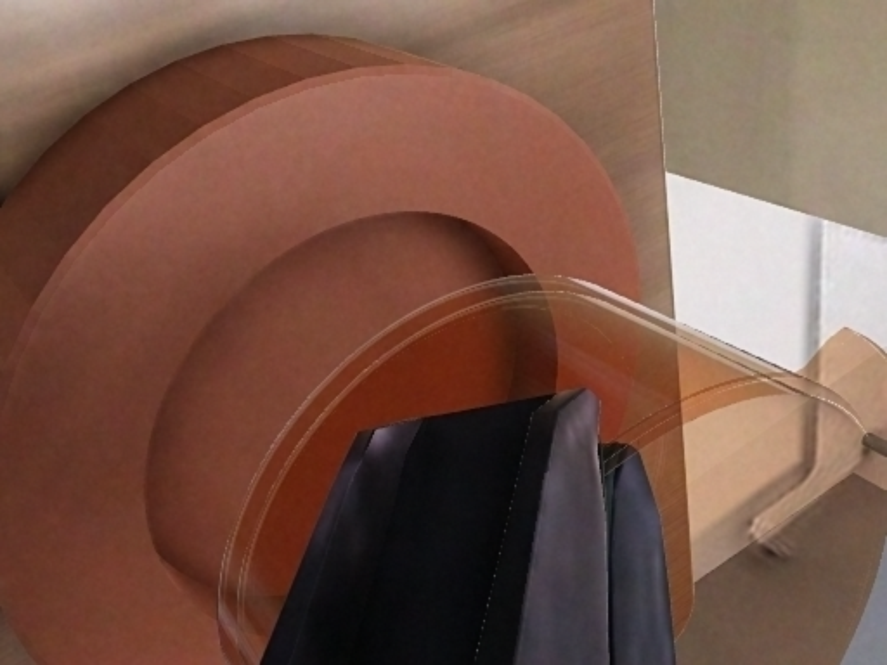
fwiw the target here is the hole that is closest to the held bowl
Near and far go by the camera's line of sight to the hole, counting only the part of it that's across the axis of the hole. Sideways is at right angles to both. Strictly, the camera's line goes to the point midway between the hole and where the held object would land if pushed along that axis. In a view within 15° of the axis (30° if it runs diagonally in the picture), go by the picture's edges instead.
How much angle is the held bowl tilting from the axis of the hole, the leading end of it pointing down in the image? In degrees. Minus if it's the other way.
-1
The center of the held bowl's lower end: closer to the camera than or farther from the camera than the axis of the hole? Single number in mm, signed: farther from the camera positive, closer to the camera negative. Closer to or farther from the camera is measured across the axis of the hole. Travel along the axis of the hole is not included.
-7.7
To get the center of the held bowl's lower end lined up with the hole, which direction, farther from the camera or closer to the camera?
Farther
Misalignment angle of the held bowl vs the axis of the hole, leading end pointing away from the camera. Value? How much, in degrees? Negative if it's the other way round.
-1
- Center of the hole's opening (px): (376,437)
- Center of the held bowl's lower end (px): (466,521)
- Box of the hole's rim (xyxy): [144, 213, 556, 637]
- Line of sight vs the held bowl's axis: 51°
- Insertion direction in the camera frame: [-0.56, -0.37, 0.74]
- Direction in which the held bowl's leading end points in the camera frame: [-0.56, -0.39, 0.73]
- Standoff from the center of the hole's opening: 34.7 mm
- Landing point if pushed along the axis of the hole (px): (351,417)
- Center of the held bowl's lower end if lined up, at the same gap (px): (492,541)
